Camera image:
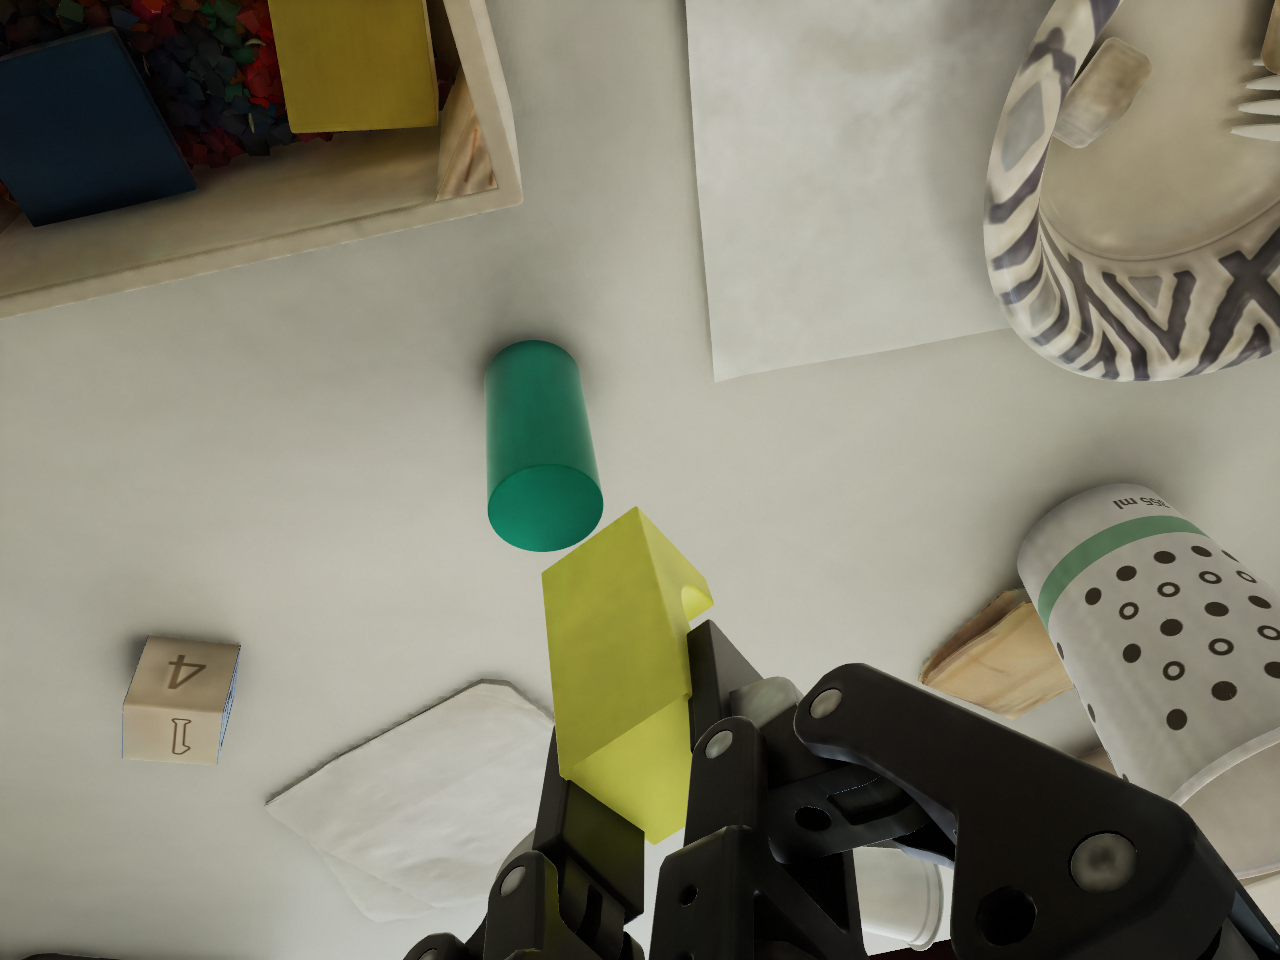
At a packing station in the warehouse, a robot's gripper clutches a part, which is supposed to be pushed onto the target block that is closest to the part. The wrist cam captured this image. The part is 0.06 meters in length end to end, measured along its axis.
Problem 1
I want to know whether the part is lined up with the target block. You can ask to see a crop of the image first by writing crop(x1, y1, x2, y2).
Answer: crop(420, 360, 950, 890)
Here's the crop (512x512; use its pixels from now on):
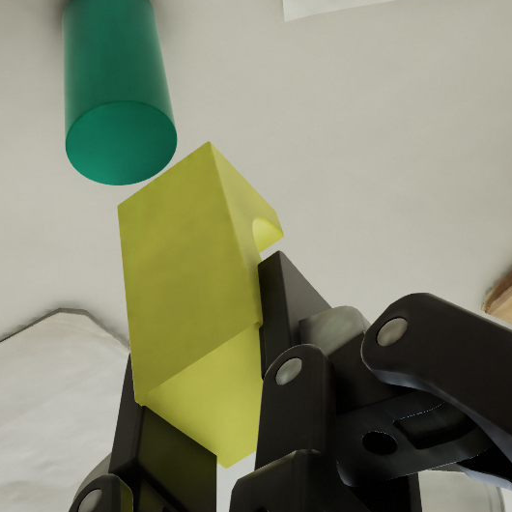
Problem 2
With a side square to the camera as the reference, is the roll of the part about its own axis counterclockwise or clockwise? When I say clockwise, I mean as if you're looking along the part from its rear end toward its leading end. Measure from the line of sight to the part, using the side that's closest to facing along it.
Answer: counterclockwise
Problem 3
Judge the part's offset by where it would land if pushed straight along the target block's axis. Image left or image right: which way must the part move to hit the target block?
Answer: Image left
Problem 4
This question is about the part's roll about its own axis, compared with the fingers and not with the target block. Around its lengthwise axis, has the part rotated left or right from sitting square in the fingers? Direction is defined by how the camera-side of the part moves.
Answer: right
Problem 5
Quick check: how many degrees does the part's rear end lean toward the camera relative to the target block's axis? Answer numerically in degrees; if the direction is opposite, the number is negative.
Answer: +7
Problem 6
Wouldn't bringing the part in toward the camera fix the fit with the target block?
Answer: Yes
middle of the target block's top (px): [122, 145]
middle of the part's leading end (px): [197, 209]
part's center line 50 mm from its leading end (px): [231, 359]
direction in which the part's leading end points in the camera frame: [-0.15, -0.51, 0.85]
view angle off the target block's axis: 40°
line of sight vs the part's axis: 38°
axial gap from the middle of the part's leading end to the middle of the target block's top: 16.4 mm
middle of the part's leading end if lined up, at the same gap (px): [126, 189]
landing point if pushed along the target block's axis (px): [189, 165]
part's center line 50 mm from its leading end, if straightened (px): [230, 379]
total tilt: 7°
